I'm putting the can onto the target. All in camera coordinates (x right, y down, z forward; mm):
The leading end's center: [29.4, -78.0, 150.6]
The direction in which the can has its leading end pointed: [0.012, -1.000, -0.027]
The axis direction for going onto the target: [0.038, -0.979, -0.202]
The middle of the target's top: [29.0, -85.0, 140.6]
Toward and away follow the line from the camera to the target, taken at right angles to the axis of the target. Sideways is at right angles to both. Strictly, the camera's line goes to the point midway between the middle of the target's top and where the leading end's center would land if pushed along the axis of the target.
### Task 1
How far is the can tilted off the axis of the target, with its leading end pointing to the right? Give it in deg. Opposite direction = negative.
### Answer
-3

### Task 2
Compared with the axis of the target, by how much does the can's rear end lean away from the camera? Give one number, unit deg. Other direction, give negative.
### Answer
-10

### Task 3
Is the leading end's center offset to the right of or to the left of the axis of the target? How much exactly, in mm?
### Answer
Left, 0.7 mm

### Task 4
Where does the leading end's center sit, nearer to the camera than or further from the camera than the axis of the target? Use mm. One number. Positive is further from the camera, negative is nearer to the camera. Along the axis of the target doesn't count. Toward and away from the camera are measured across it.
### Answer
8.4
